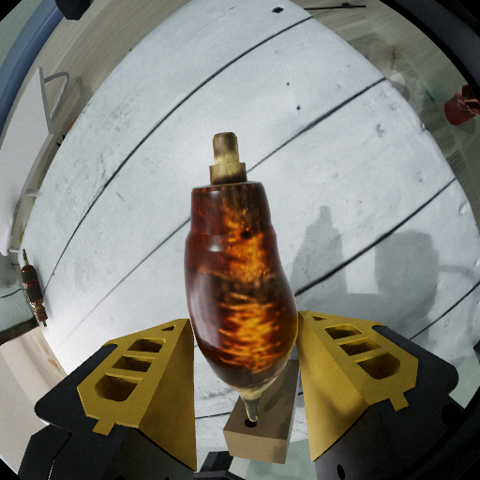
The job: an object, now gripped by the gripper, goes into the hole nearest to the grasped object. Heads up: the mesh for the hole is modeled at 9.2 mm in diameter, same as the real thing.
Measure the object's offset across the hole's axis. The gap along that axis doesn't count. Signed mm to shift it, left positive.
1.9 mm
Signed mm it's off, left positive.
-1.9 mm
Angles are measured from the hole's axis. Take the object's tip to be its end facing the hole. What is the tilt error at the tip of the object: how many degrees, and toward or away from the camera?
10° away from the camera
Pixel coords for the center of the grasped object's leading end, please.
(253, 418)
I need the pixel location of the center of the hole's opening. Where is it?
(251, 422)
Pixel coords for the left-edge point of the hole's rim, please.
(244, 423)
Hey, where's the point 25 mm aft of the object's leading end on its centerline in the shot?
(251, 399)
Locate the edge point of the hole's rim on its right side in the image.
(258, 421)
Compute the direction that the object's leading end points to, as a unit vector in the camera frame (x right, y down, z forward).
[0.10, 0.95, 0.30]
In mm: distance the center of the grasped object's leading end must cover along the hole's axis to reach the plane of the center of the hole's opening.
4.6 mm
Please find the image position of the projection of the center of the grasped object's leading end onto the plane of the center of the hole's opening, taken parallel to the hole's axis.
(254, 422)
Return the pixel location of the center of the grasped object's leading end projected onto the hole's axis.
(250, 418)
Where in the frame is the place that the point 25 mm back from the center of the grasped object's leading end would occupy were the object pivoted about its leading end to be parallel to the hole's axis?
(251, 394)
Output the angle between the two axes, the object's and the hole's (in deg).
10
